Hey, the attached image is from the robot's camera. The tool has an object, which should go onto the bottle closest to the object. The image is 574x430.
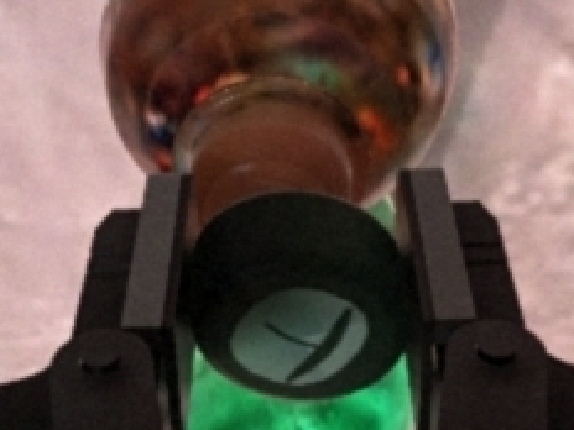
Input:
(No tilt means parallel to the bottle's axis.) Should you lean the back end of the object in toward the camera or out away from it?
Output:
toward

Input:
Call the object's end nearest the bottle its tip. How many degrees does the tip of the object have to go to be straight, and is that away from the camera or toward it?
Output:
7°, away from the camera

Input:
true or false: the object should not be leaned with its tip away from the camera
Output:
false

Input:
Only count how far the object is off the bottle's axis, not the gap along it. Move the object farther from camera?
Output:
Yes

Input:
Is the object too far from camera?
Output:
No

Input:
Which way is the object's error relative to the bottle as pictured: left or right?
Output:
Right

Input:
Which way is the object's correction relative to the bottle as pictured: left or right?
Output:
Left
